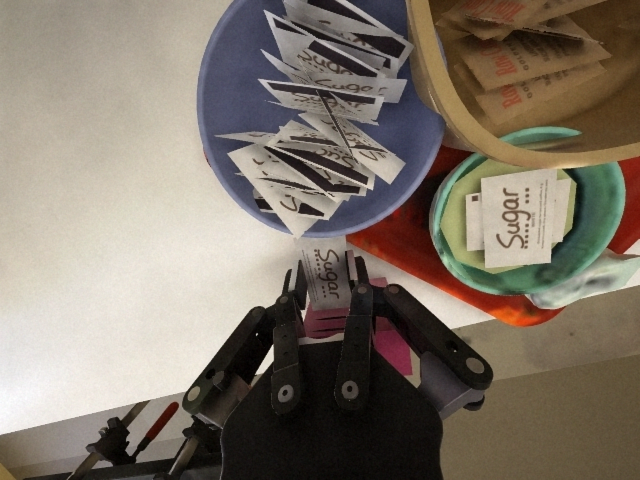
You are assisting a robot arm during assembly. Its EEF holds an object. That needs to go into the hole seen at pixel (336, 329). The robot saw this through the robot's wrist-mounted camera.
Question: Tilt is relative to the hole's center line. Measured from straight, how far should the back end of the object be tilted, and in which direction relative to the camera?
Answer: 7°, toward the camera
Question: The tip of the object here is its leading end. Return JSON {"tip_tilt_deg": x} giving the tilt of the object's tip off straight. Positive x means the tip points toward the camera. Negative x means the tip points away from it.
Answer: {"tip_tilt_deg": 7}
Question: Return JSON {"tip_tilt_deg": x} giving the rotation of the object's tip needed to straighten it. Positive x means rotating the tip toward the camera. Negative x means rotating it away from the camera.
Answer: {"tip_tilt_deg": -7}
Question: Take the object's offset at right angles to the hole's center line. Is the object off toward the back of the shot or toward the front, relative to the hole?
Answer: Toward the back
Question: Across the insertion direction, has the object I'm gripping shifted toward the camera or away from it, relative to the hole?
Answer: It has shifted away from the camera.
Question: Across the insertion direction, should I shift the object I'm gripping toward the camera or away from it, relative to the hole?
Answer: I should shift it toward the camera.
